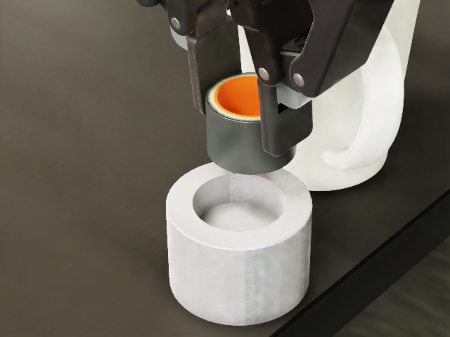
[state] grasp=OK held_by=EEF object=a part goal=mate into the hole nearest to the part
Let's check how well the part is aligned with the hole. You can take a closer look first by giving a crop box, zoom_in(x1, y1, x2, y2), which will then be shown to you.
zoom_in(160, 80, 360, 280)
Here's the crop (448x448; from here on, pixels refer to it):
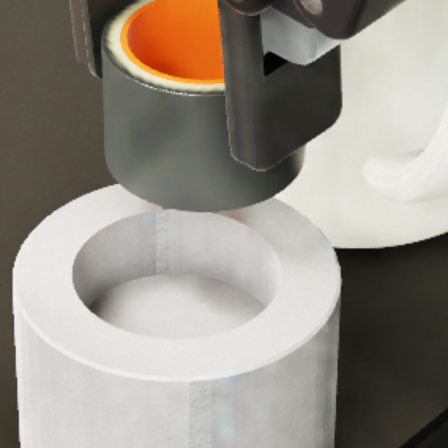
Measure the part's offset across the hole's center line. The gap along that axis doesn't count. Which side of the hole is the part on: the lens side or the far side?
the far side
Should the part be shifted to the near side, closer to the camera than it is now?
Yes
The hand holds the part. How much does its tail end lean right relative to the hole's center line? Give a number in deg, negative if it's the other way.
0
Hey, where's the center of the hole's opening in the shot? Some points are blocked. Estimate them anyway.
(176, 272)
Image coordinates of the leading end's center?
(205, 153)
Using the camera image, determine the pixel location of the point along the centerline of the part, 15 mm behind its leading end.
(204, 84)
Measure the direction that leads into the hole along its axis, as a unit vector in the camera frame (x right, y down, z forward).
[0.01, 0.80, 0.60]
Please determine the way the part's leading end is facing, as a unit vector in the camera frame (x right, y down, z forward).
[0.02, 0.80, 0.60]
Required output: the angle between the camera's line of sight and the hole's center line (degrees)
52°
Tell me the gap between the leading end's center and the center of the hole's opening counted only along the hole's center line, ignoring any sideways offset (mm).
12.3 mm
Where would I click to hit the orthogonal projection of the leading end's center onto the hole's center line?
(176, 216)
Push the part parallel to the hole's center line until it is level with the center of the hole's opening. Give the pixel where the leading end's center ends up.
(204, 208)
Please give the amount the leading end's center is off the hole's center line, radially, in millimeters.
19.5 mm
